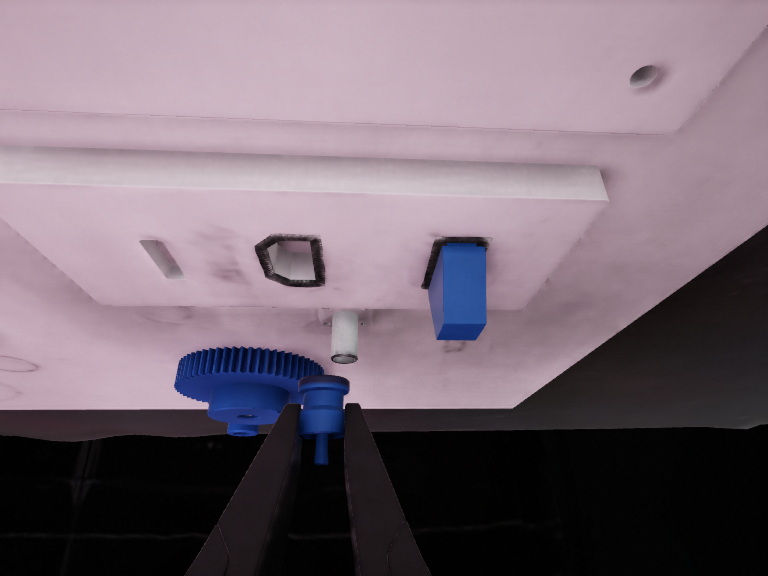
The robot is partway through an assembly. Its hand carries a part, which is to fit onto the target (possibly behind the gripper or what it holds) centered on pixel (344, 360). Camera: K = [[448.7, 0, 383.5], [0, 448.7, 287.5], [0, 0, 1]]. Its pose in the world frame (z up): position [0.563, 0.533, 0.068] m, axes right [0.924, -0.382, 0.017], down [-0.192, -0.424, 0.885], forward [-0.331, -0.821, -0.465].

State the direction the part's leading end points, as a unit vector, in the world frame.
[0.01, 0.04, -1.00]

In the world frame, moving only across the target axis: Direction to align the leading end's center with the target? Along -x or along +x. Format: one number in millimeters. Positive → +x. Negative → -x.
1

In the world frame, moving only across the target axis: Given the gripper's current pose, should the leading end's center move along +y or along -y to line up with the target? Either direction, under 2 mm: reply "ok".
-y

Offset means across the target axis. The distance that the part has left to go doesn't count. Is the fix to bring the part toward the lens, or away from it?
Away from the lens, 9 mm.

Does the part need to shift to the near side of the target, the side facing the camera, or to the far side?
far

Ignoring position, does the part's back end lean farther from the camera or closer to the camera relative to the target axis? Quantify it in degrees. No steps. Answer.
2.2 deg farther

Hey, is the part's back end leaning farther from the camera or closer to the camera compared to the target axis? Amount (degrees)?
2.2 deg farther

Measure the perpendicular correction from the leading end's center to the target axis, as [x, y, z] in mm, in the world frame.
[0.8, -10.3, 0.0]

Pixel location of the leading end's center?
(324, 380)

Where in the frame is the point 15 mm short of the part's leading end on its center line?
(322, 436)

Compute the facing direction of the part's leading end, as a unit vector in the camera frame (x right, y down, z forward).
[-0.02, -0.90, 0.43]

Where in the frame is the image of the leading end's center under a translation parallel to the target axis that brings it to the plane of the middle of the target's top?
(325, 350)

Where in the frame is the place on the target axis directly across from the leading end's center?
(343, 389)

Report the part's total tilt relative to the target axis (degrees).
2.3
